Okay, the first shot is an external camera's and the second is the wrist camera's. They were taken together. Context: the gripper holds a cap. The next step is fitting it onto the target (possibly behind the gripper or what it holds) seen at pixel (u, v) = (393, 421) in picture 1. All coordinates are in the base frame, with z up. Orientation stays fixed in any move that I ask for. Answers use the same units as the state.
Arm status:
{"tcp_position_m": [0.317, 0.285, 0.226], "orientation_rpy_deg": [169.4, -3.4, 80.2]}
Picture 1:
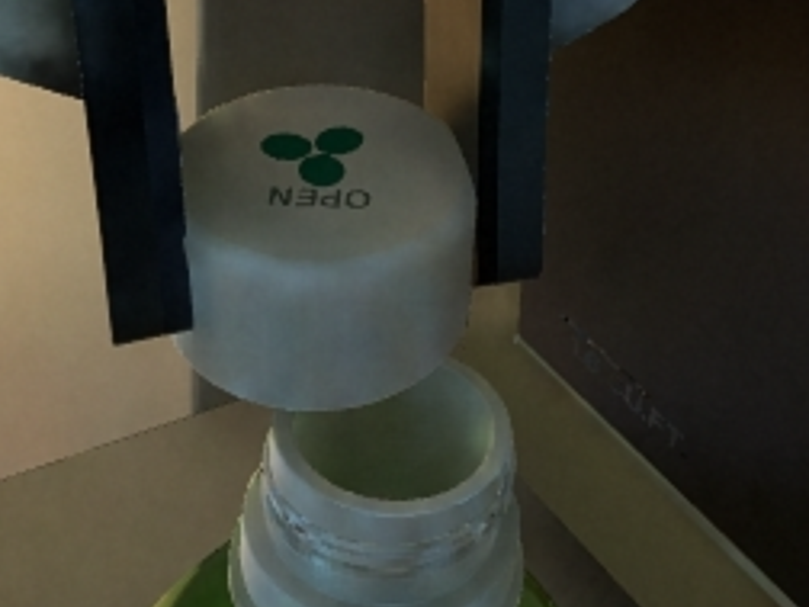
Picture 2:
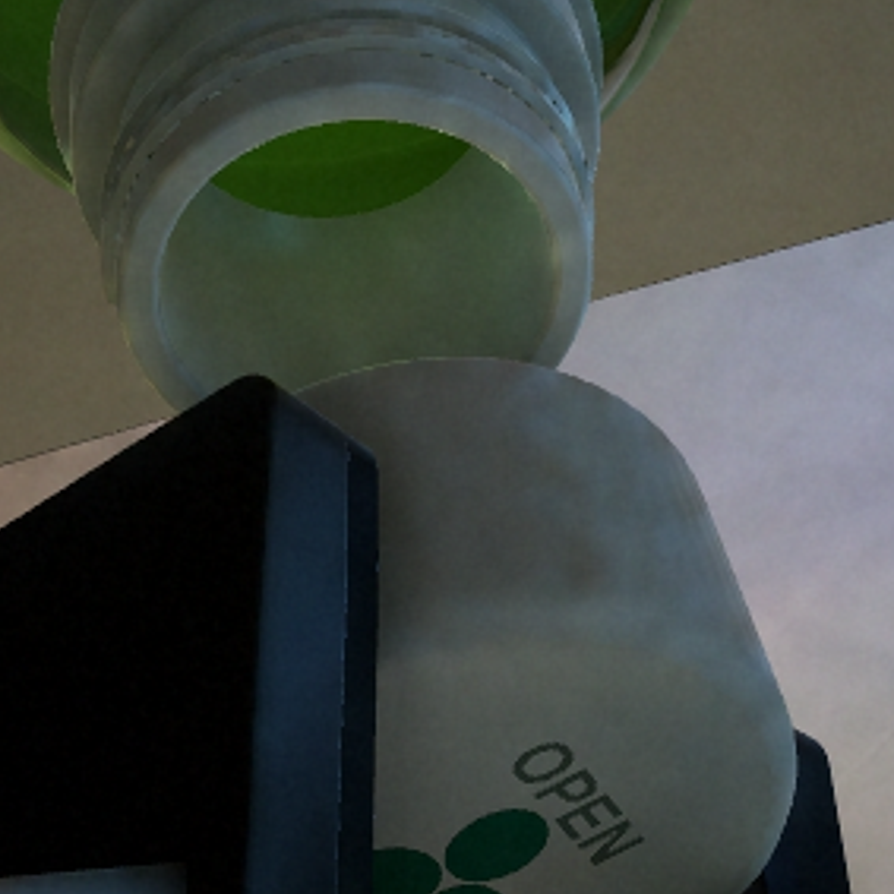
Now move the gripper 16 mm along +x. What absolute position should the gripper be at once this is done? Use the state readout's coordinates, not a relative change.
[0.333, 0.285, 0.226]
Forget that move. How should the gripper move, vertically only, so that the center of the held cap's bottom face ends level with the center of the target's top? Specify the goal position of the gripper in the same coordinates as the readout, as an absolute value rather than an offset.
[0.317, 0.285, 0.214]
